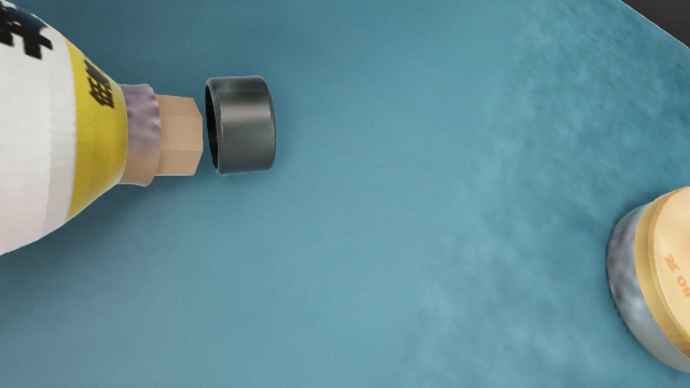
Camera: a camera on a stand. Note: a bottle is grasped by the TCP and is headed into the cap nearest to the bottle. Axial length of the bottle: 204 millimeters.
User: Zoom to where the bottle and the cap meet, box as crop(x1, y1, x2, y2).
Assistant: crop(0, 0, 320, 320)
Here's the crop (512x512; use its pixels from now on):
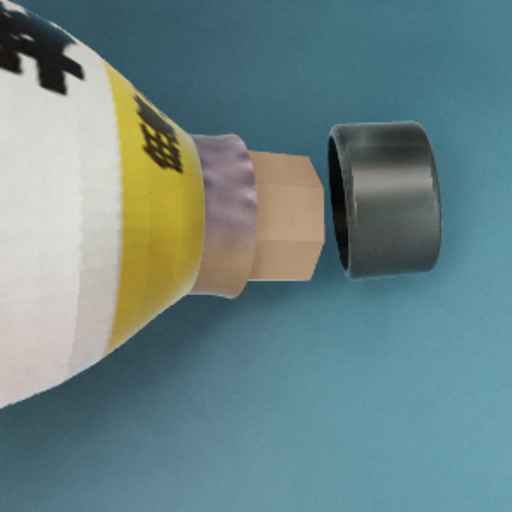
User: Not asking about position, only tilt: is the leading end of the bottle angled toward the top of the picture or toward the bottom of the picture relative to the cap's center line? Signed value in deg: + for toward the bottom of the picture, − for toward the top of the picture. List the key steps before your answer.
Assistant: Leading end at x=299, y=220
30 mm back along its center line: x=124, y=211
If it were straight, that would be at x=123, y=233
The difference has a component of 21.8 px toward the top of the picture
At about 5.9 px/mm, that's 21.8 / 5.9 = 3.7 mm
Its back end leans asin(3.7 / 30) = 7° that way, so its leading end points toward the bottom of the picture
Final answer: +7
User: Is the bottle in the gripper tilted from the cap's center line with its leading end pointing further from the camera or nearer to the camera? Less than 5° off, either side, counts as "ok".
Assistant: Further
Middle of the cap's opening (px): x=338, y=204
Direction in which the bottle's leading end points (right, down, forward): [0.78, -0.02, 0.63]
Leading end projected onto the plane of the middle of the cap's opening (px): x=339, y=217
